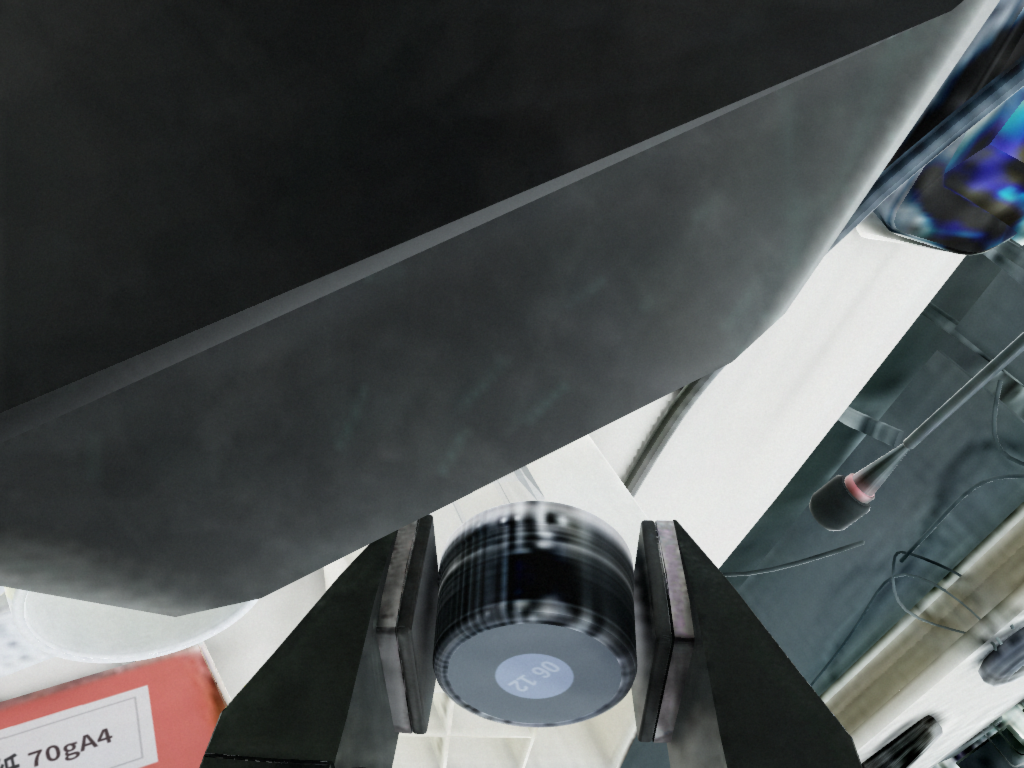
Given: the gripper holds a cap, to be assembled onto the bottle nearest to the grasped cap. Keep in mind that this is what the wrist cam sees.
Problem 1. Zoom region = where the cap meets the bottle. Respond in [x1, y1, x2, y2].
[290, 318, 740, 768]
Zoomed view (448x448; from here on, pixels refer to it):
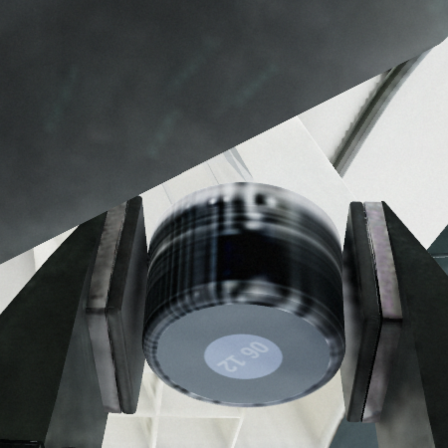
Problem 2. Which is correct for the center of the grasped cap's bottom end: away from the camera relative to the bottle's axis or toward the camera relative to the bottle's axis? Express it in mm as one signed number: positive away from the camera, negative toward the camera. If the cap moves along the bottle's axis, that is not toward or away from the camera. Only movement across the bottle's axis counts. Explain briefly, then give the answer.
Leading end at x=244, y=247, bottle at x=187, y=205
Gap along the axis ≈ 14.2 mm
Pushed straight on, it lands at x=210, y=183
Its miss has a component of 8.8 px toward the camera
Scale that way ≈ 3.0 px/mm
Offset = 8.8 / 3.0 = 2.9 mm
Answer: -2.9
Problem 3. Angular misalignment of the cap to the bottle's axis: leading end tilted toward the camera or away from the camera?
away
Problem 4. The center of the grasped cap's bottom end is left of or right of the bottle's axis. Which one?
right
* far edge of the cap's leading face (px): x=263, y=305
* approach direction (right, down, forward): [-0.41, -0.66, 0.64]
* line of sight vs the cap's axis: 50°
